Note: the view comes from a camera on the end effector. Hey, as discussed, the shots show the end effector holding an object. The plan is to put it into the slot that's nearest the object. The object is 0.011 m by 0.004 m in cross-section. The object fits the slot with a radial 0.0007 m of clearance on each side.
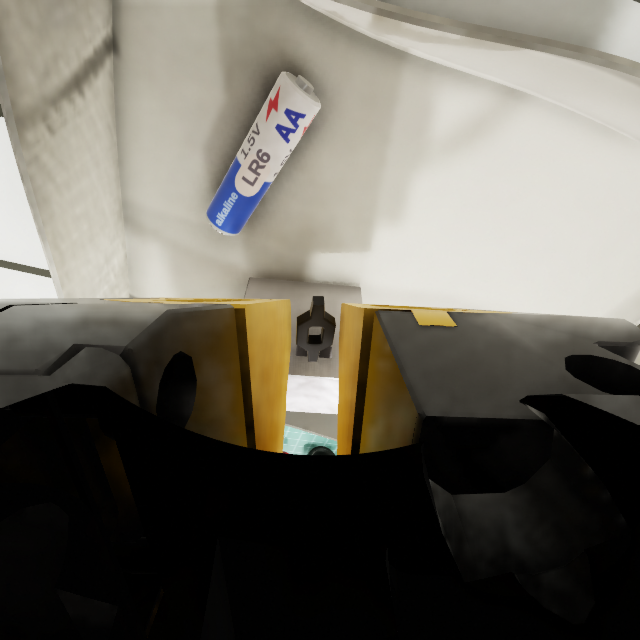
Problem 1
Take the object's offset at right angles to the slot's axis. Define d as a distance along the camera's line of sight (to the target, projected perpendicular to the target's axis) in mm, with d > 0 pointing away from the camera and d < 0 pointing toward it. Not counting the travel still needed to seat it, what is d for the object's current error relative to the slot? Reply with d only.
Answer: -7
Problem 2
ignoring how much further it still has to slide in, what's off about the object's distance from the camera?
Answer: it's too close
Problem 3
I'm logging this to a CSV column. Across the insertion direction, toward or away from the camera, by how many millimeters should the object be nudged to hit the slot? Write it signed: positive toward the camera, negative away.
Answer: -7
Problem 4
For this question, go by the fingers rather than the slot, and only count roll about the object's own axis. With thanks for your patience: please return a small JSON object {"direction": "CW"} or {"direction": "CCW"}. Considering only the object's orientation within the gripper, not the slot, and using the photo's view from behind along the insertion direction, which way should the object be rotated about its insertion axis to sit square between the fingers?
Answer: {"direction": "CW"}
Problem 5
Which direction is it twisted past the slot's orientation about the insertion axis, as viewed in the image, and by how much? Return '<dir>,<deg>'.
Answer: counterclockwise,4.5
